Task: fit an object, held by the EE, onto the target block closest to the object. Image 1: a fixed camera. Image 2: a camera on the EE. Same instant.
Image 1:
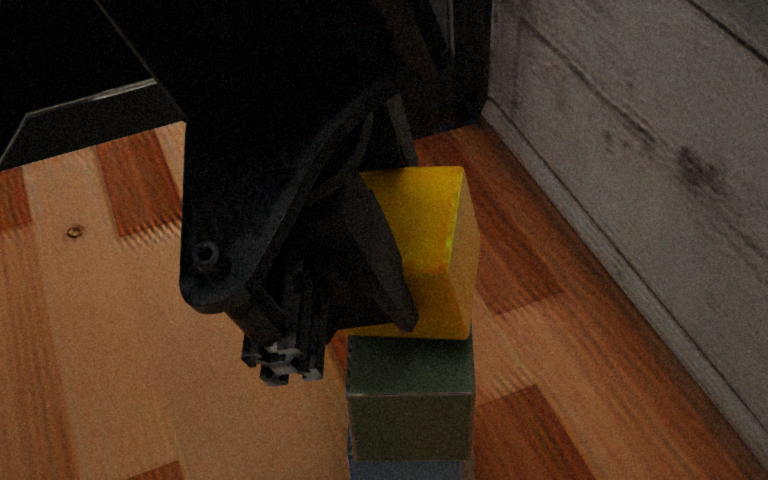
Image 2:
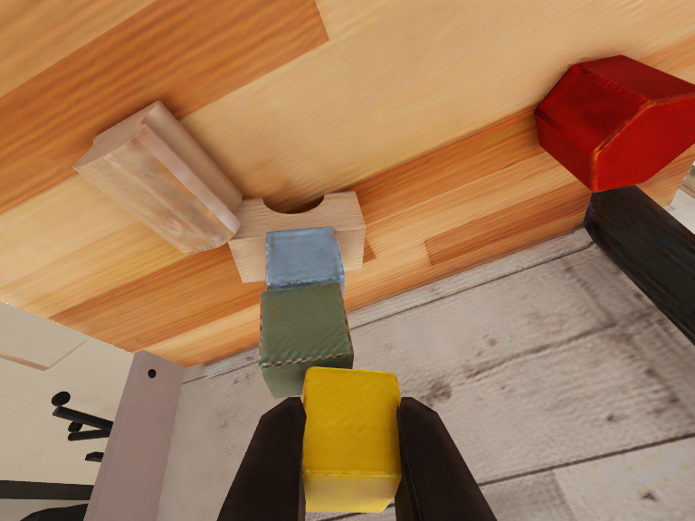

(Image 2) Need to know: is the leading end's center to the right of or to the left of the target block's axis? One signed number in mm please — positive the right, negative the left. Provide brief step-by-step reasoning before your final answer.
Leading end at (344,392), target block at (310,379)
Gap along the axis ≈ 5.9 mm
Pushed straight on, it lands at (342,375)
Its miss has a component of 32.1 px to the right
Scale that way ≈ 2.9 px/mm
Offset = 32.1 / 2.9 = 11.1 mm
Answer: 11.1
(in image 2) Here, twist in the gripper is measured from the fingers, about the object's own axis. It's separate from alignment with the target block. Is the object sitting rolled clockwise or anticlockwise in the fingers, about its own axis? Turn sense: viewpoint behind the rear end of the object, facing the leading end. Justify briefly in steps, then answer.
Across its leading end, its midline runs from (302,390) to (384,395)
Square in the fingers, that would run from (302,393) to (386,391)
So it's rolled about 8° clockwise
Answer: Clockwise
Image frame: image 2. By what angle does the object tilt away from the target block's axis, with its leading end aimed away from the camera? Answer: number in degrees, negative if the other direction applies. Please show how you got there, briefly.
If it were straight, the object would be seen about 71° from end-on
It's seen about 60° from end-on
Its rear end leans 71 - 60 = 11° nearer to the camera, so its leading end points further from the camera
Answer: 11
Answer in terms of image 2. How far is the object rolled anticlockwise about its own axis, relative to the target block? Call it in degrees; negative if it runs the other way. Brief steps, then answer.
Across its leading end, its midline runs from (302,390) to (384,395)
Matched to the target block, that would run from (302,393) to (386,391)
So it's rolled about 10° clockwise
Answer: -10
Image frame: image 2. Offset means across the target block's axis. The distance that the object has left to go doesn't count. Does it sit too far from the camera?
Yes.
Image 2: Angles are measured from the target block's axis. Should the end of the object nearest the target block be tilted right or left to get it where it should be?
left
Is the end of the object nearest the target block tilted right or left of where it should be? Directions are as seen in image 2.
right
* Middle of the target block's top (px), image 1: (410,341)
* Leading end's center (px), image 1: (414,288)
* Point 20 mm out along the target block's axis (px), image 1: (408,285)
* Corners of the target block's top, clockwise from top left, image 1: (349,292), (470,290), (477,395), (343,396)
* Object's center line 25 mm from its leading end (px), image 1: (391,226)
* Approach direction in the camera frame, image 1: [0.04, 0.69, 0.73]
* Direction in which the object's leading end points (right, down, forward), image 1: [0.22, 0.57, 0.79]
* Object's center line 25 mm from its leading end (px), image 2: (347,477)
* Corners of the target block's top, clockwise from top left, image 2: (257,367), (354,353), (351,388), (272,400)
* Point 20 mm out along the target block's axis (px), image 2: (315,444)
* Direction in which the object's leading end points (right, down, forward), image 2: [-0.04, -0.61, 0.79]
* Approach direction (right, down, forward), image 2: [-0.16, -0.74, 0.66]
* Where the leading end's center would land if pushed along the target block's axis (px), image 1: (415,303)
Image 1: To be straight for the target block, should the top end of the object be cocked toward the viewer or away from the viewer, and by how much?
Away from the viewer, 7°
